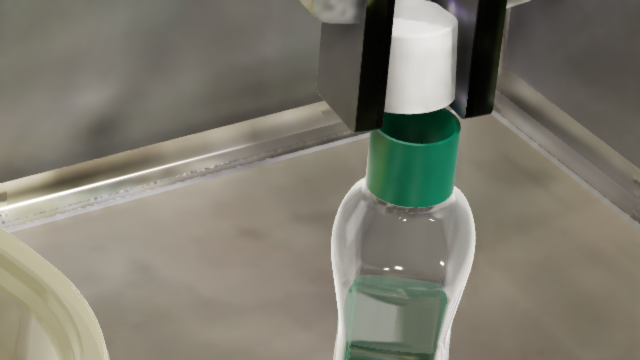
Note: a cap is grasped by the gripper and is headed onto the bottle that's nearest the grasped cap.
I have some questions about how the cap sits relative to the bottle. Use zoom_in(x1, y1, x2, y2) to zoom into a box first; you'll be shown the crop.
zoom_in(310, 0, 510, 200)
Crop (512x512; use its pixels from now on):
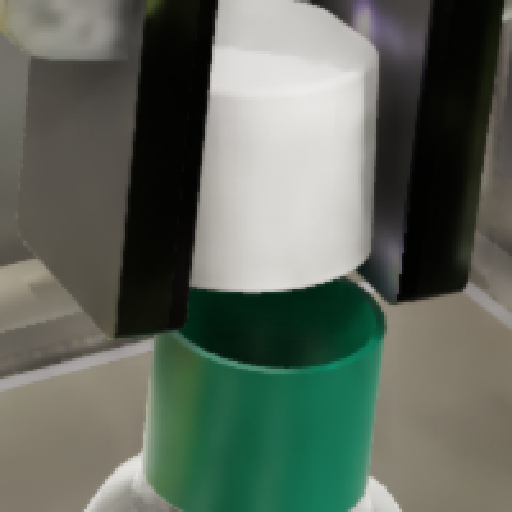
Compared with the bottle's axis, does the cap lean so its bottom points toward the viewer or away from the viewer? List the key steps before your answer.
If it were straight, the cap would be seen about 61° from end-on
It's seen about 67° from end-on
Its tail end leans 67 - 61 = 6° away from the viewer, so its bottom points toward the viewer
So: Toward
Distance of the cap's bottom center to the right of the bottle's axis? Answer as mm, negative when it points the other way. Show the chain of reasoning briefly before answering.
Bottom at (241, 240), bottle at (271, 314)
Gap along the axis ≈ 7.0 mm
Pushed straight on, it lands at (234, 310)
Its miss has a component of 37.2 px to the left
Scale that way ≈ 11.4 px/mm
Offset = 37.2 / 11.4 = 3.3 mm
So: -3.3
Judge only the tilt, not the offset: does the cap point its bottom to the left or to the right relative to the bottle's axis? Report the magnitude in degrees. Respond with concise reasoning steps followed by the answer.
Bottom at (241, 240)
10 mm back along its center line: (245, 134)
If it were straight, that would be at (252, 140)
The difference has a component of 7.5 px to the left
At about 11.56 px/mm, that's 7.5 / 11.56 = 0.6 mm
Its tail end leans asin(0.6 / 10) = 3° that way, so its bottom points to the right
So: Right, 3°
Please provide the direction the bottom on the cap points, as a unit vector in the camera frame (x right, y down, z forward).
[-0.02, 0.91, 0.42]
